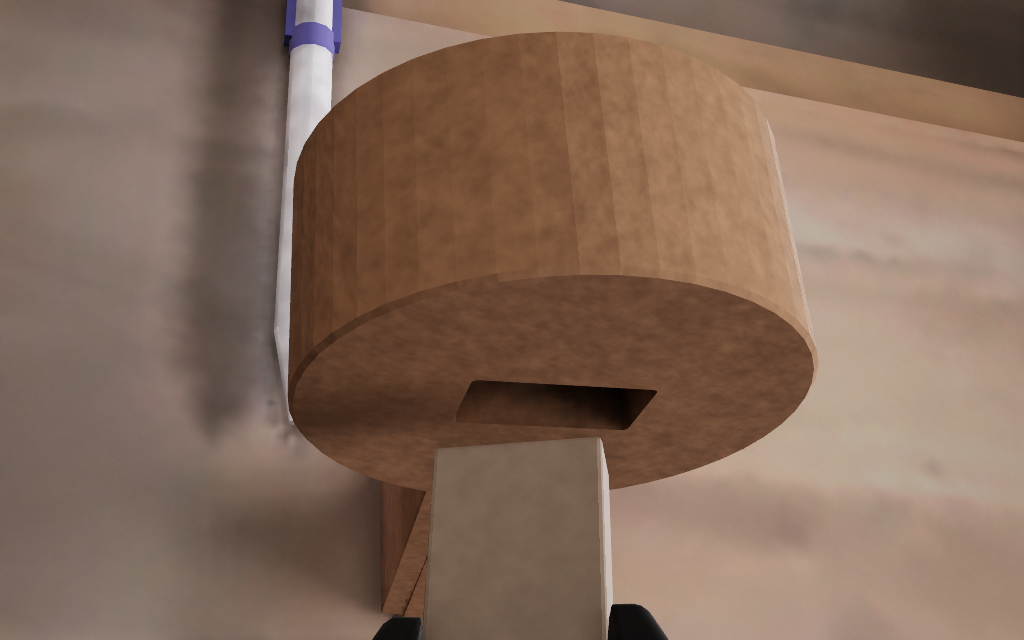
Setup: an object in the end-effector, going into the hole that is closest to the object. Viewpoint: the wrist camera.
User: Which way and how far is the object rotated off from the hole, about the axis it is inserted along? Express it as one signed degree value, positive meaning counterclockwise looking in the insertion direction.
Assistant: +23°

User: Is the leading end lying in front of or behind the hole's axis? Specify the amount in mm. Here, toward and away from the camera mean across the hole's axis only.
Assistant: In front, 0.5 mm

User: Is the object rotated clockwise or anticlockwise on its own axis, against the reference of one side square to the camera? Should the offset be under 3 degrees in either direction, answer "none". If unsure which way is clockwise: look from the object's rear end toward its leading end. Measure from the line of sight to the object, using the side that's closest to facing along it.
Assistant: Anticlockwise

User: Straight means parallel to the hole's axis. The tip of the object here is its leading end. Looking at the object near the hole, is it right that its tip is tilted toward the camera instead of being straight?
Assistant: No

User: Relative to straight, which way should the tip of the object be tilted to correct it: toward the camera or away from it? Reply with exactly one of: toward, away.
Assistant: toward

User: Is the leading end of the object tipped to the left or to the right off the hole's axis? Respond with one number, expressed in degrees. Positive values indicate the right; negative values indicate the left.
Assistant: 4

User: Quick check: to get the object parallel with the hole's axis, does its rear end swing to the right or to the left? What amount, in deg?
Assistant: Right, 4 degrees

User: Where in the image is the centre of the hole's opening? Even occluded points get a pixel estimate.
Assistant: (553, 406)

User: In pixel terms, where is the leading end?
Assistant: (522, 460)

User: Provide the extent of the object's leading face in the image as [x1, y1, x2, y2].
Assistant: [433, 434, 608, 485]

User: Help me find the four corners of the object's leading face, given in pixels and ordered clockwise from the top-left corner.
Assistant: (433, 446), (601, 434), (608, 474), (448, 485)

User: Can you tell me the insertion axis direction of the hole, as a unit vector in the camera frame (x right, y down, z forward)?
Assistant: [-0.06, -0.88, 0.48]

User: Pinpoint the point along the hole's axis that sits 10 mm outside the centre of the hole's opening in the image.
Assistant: (560, 491)

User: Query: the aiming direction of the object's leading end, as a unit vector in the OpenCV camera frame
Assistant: [0.02, -0.78, 0.62]

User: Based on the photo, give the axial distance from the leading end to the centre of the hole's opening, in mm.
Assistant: 6.4 mm

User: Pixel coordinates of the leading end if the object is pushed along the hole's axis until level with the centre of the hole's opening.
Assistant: (518, 407)

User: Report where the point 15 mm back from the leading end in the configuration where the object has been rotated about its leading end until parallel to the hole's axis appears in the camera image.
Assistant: (532, 596)
